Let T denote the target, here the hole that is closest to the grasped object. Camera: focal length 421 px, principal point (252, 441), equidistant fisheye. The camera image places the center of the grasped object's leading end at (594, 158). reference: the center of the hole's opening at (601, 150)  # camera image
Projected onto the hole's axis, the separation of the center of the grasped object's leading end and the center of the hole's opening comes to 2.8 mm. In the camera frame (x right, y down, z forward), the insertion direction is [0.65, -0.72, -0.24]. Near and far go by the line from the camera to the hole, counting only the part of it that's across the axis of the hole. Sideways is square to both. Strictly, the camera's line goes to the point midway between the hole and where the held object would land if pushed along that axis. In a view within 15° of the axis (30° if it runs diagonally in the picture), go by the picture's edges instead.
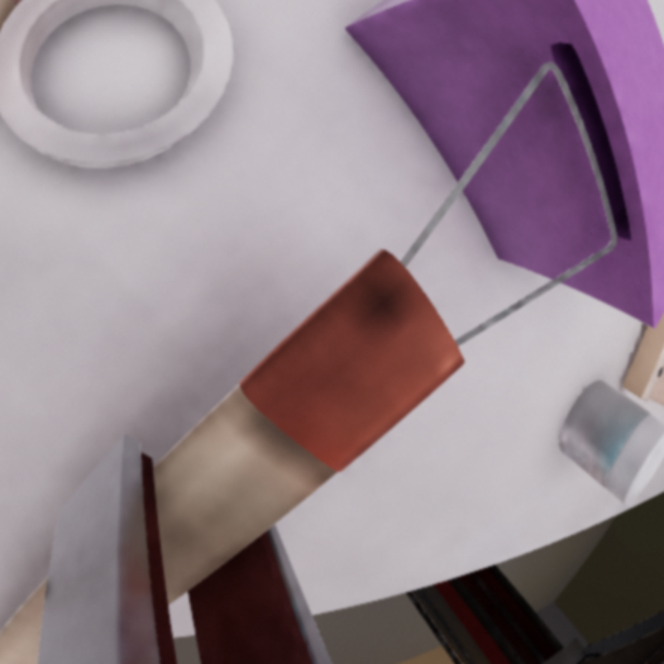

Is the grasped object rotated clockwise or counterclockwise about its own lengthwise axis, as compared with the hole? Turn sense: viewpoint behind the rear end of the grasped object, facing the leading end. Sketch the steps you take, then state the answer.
Across its leading end, its midline runs from (554, 59) to (617, 241)
Matched to the hole, that would run from (558, 59) to (613, 239)
So it's rolled about 3° counterclockwise
Answer: Counterclockwise
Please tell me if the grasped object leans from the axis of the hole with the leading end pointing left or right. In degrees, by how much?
7 degrees right
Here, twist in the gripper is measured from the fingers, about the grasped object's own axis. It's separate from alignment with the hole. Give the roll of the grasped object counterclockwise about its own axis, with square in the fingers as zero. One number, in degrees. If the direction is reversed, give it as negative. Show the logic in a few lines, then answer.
Across its leading end, its midline runs from (554, 59) to (617, 241)
Square in the fingers, that would run from (556, 59) to (615, 240)
So it's rolled about 1° counterclockwise
Answer: 1
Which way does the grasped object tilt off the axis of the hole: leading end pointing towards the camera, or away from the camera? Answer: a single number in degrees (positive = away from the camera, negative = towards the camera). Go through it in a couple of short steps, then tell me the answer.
If it were straight, the grasped object would be seen about 44° from end-on
It's seen about 48° from end-on
Its rear end leans 48 - 44 = 4° away from the camera, so its leading end points towards the camera
Answer: -4
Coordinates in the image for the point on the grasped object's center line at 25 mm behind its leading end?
(521, 226)
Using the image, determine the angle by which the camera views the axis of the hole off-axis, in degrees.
43
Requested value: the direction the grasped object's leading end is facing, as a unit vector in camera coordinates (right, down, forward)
[0.70, -0.64, -0.31]
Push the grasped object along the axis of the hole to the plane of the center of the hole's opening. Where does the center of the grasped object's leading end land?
(599, 151)
